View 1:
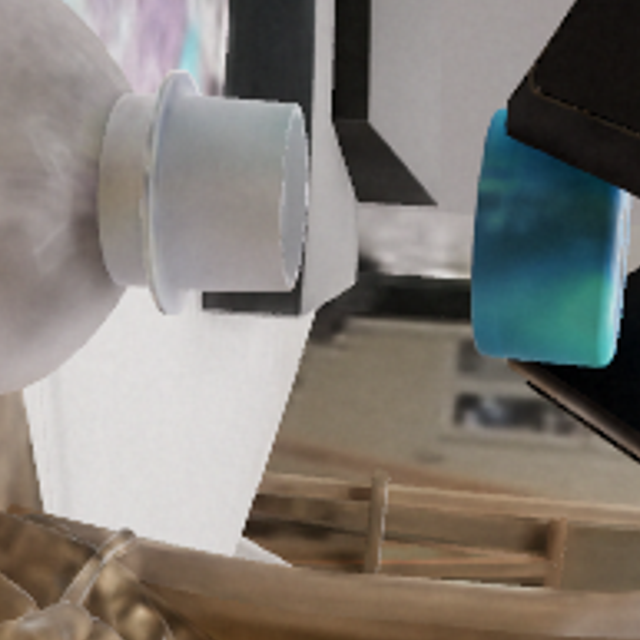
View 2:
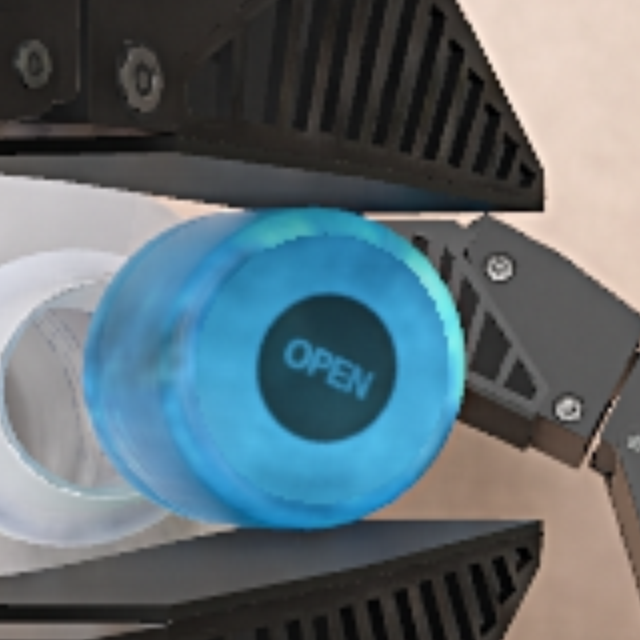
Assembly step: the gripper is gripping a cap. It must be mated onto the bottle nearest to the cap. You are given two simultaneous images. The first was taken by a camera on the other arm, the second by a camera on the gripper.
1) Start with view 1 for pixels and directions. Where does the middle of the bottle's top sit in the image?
(294, 197)

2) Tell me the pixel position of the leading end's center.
(493, 231)

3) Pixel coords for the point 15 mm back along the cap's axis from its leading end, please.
(608, 242)

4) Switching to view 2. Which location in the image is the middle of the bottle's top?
(115, 388)

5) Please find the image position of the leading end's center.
(241, 367)

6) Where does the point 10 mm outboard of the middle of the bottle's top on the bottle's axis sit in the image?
(140, 382)

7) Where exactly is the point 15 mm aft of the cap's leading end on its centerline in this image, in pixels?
(317, 367)

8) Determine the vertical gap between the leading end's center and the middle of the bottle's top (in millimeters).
26.6 mm

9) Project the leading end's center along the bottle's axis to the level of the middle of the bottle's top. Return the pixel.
(165, 383)

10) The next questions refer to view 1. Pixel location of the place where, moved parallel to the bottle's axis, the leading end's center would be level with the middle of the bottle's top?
(289, 220)

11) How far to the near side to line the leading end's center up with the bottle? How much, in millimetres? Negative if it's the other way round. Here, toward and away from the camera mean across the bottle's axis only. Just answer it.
-4.1

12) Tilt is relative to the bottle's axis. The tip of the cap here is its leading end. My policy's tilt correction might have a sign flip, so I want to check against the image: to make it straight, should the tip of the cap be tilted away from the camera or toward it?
The tip should be tilted toward the camera.

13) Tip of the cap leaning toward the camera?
No

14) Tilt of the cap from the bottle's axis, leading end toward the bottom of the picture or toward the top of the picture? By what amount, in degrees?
up, 1°

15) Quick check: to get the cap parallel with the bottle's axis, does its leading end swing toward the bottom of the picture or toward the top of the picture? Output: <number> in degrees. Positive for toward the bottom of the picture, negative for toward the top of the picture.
1

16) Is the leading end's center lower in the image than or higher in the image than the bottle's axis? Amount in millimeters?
lower, 3.0 mm

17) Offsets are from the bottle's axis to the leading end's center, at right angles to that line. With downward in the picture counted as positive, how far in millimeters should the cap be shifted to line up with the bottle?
-3.0 mm
